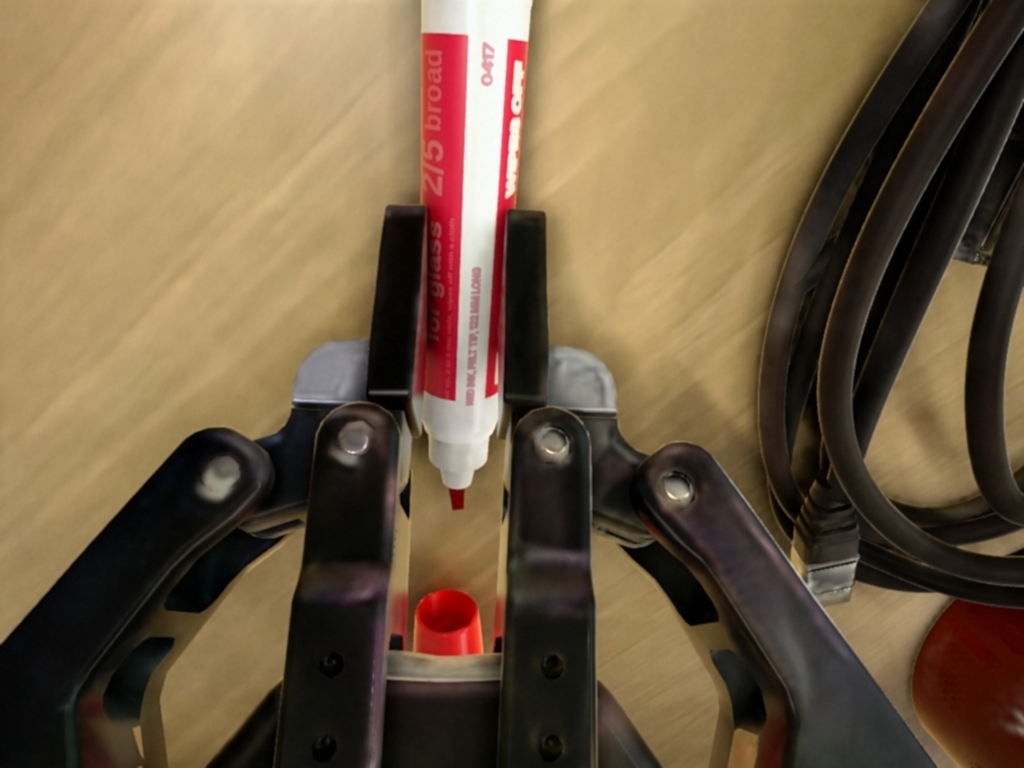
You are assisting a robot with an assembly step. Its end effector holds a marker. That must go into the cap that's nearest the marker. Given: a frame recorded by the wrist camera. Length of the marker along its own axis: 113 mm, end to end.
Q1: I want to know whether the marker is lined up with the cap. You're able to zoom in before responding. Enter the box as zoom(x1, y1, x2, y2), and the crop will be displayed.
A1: zoom(270, 330, 660, 720)
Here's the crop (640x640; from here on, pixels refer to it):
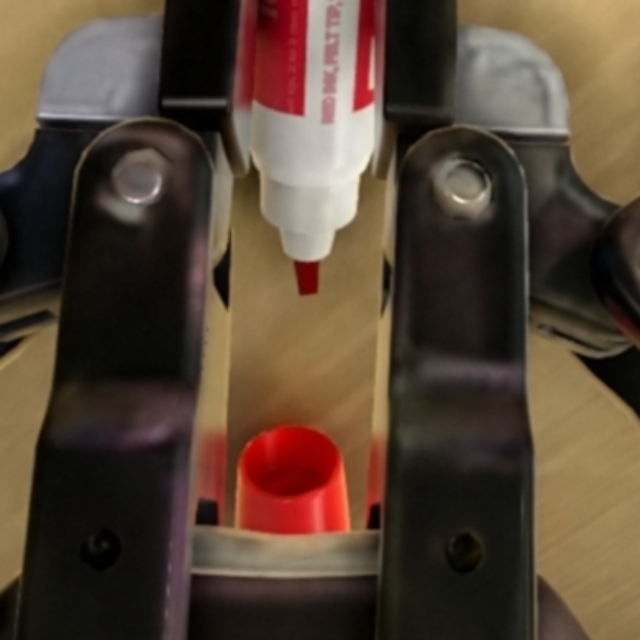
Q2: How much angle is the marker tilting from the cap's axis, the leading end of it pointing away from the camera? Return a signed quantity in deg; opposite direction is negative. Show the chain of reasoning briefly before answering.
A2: If it were straight, the marker would be seen about 54° from end-on
It's seen about 54° from end-on
Its tail end leans 54 - 54 = 0°
=> 0
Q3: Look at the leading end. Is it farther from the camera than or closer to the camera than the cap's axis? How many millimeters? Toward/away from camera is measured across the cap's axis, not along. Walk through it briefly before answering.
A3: Leading end at (306, 289), cap at (290, 461)
Gap along the axis ≈ 30.3 mm
Pushed straight in, it lands at (312, 455)
Its miss has a component of 4.2 px farther from the camera
Scale that way ≈ 4.85 px/mm
Offset = 4.2 / 4.85 = 0.9 mm
=> Farther, 0.9 mm
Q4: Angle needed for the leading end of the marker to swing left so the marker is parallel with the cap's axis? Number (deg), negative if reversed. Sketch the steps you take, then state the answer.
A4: Leading end at (306, 289)
30 mm back along its center line: (314, 97)
If it were straight, that would be at (299, 95)
The difference has a component of 14.4 px right
At about 7.87 px/mm, that's 14.4 / 7.87 = 1.8 mm
Its tail end leans asin(1.8 / 30) = 3° that way, so its leading end points left
=> -3
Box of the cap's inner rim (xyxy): [244, 429, 337, 496]
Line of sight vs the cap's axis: 46°
